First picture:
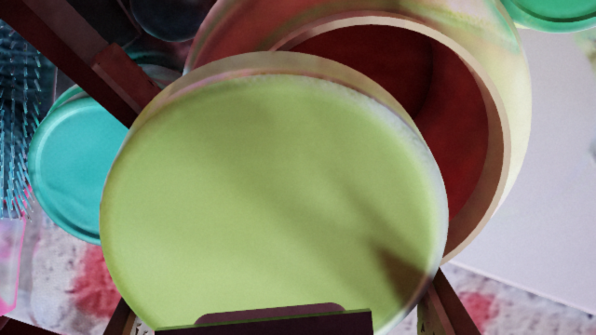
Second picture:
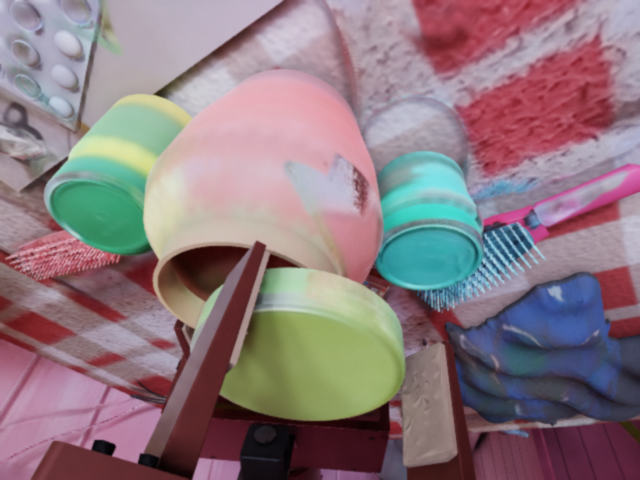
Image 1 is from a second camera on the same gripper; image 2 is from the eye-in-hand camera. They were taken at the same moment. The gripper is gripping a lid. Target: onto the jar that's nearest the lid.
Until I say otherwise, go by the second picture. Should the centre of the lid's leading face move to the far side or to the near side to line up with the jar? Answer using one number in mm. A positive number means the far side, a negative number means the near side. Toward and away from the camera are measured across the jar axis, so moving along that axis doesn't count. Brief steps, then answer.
The second picture: leading end at (301, 338), jar at (245, 303)
The first picture: leading end at (275, 208), jar at (366, 162)
Let g be the gap along the axis, d the offset away from the second picture's camera, and s the offset to the right in the second picture
s ≈ 26.0 mm
In the second picture it looks 8.8 mm out along the axis: 0.85 g + 0.52 d - 0.05 s = 8.8
In the first picture it looks 5.2 mm out along the axis: 0.35 g - 0.92 d + 0.16 s = 5.2
Solving: g = 10.2 mm, d = 2.8 mm
=> -2.8

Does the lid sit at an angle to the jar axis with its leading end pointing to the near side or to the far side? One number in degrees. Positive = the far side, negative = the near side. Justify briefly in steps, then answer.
If it were straight, the lid would be seen about 62° from end-on
It's seen about 56° from end-on
Its back end leans 62 - 56 = 6° to the near side, so its leading end points to the far side
=> 6
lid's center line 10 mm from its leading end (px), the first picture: (275, 227)
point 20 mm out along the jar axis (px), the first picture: (374, 190)
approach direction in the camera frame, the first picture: [0.01, -0.35, 0.94]
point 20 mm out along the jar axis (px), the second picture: (234, 346)
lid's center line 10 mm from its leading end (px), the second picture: (298, 359)
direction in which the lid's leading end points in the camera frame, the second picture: [0.08, -0.65, 0.76]
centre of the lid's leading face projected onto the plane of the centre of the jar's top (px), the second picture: (303, 318)
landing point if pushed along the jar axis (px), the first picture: (276, 193)
